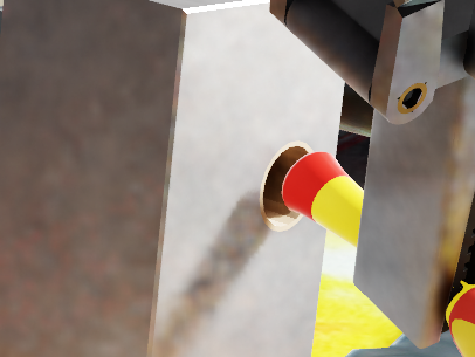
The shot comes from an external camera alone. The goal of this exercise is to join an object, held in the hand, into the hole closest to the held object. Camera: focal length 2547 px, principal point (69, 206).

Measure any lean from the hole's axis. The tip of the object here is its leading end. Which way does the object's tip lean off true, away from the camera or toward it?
Away

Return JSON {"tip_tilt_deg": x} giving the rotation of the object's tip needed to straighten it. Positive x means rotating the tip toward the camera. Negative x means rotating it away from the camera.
{"tip_tilt_deg": 6}

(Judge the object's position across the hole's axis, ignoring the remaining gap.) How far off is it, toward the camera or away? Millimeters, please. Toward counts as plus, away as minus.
+2.3 mm

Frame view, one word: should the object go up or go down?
down

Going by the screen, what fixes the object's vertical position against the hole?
Bring it lower

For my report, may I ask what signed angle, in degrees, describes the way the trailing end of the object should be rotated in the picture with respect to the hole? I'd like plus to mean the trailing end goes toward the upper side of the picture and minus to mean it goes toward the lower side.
+17°

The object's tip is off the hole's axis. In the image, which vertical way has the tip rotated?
Up
